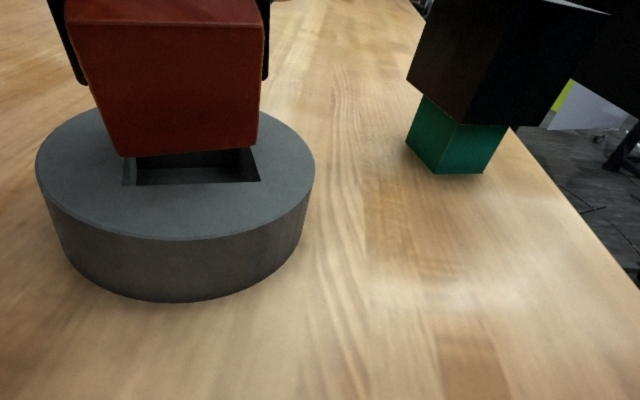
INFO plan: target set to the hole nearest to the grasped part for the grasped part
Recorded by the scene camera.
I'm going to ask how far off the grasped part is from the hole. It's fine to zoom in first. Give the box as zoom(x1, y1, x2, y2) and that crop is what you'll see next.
zoom(0, 0, 330, 330)
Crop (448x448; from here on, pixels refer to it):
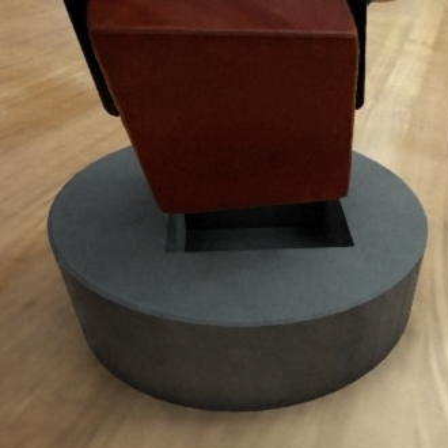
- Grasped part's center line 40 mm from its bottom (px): (231, 16)
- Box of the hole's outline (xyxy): [163, 160, 354, 253]
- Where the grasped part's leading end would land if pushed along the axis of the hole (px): (252, 193)
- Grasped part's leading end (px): (250, 147)
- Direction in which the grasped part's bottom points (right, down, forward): [-0.20, 0.56, 0.80]

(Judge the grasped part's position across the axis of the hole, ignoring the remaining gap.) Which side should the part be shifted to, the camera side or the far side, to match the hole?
The camera side, 4.4 mm.

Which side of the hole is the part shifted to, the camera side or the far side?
The far side, 4.4 mm.
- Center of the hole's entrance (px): (260, 201)

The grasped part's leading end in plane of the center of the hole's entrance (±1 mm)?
No

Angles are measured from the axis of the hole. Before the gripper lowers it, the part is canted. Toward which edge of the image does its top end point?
Left

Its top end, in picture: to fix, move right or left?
right

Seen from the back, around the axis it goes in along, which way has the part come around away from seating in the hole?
Counterclockwise
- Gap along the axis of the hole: 16.4 mm

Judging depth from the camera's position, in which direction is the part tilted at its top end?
Toward the camera's position

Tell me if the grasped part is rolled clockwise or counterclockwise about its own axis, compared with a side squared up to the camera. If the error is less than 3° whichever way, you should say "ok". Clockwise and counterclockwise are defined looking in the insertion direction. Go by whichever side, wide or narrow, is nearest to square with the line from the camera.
ok

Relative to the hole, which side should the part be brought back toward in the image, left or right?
Right

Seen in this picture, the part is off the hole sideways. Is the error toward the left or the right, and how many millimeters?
Toward the left, 2.2 mm
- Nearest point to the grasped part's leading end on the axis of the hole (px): (258, 154)
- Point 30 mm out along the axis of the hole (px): (257, 109)
